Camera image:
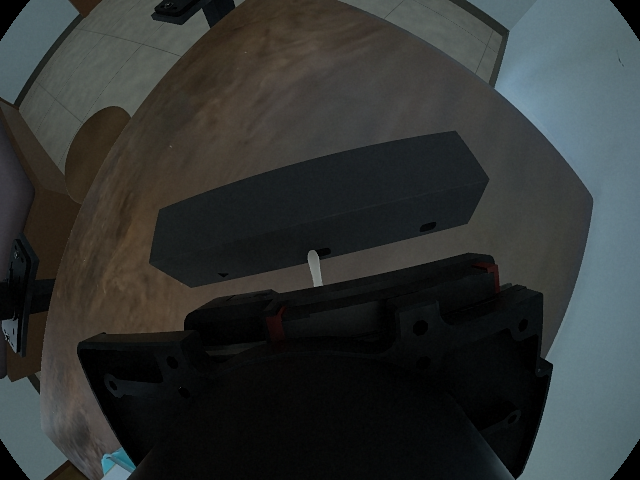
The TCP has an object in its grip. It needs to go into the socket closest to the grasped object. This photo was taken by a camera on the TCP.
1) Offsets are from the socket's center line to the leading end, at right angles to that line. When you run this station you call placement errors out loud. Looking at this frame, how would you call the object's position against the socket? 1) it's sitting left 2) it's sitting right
1

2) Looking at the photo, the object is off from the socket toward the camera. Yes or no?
Yes
